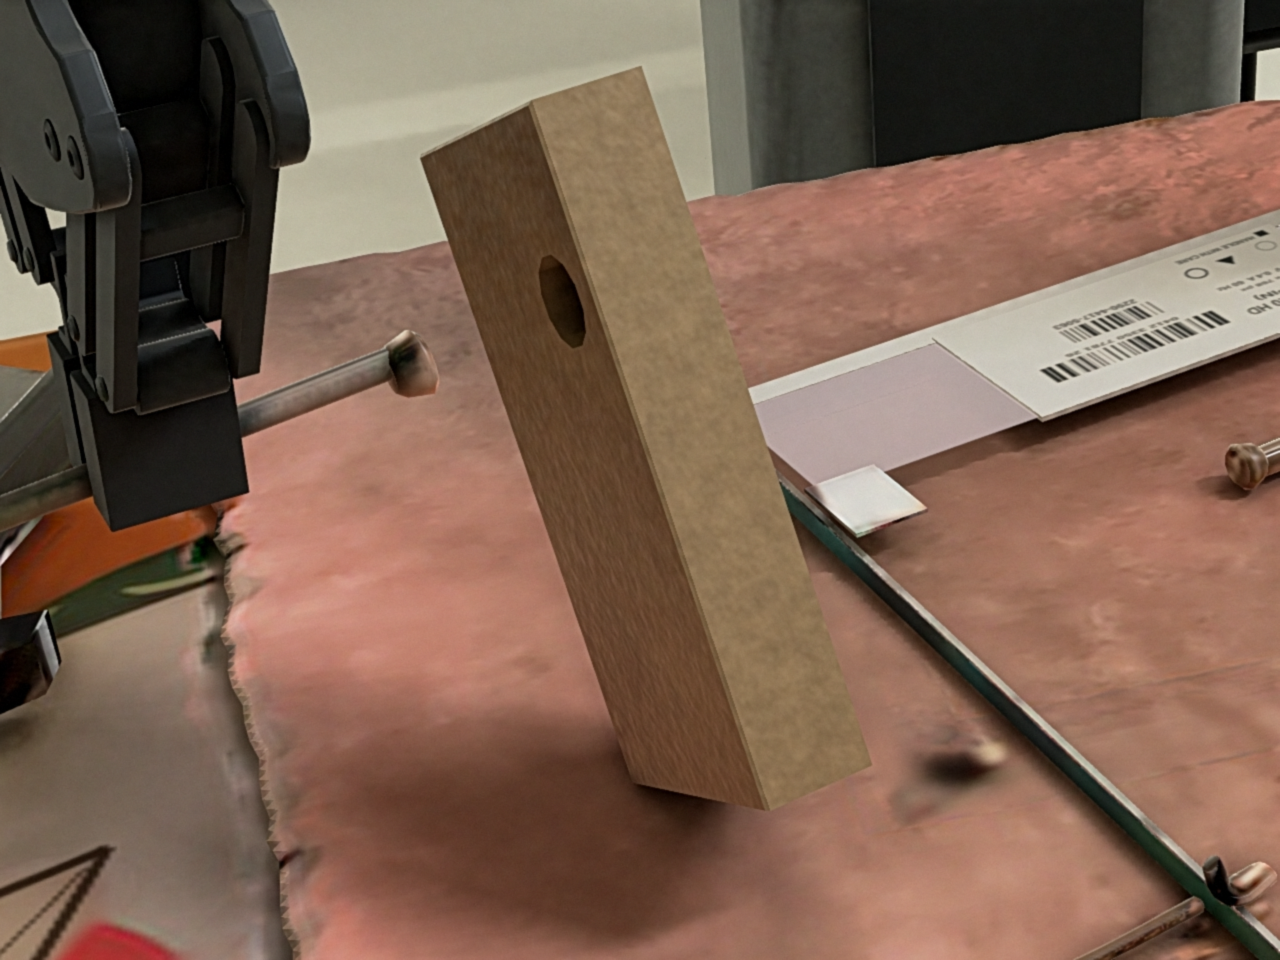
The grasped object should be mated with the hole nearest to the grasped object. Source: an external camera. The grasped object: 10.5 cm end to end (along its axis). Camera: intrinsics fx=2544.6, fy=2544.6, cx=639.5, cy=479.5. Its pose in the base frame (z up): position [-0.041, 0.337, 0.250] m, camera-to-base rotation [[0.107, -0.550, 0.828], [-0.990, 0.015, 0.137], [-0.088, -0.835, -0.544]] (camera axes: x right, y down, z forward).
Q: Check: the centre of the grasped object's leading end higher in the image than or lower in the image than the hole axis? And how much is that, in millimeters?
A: 1 mm lower

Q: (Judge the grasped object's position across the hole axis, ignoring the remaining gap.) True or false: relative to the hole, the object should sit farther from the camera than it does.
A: False

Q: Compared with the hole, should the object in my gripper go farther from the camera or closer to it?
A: It should go closer to the camera.

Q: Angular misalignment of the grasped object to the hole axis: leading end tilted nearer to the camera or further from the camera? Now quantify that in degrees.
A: 4.3° nearer

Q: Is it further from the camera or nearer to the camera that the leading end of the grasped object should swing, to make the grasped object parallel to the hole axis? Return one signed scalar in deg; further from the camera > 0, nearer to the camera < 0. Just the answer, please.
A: 4.3

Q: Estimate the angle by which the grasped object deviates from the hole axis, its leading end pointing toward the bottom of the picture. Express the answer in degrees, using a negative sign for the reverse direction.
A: -2.2

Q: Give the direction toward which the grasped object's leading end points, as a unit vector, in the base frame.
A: [0.54, -0.84, 0.07]

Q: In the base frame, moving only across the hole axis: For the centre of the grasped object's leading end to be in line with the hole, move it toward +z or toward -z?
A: +z

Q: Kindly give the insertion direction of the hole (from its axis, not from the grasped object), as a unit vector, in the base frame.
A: [0.58, -0.81, 0.00]
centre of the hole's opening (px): (561, 301)
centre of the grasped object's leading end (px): (427, 359)
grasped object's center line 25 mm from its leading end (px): (253, 427)
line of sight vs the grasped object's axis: 76.2°
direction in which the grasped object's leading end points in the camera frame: [0.88, -0.37, 0.29]
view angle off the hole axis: 68.6°
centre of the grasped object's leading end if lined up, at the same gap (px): (441, 343)
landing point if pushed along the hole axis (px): (545, 317)
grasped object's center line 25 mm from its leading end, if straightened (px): (253, 419)
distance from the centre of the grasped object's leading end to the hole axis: 8 mm
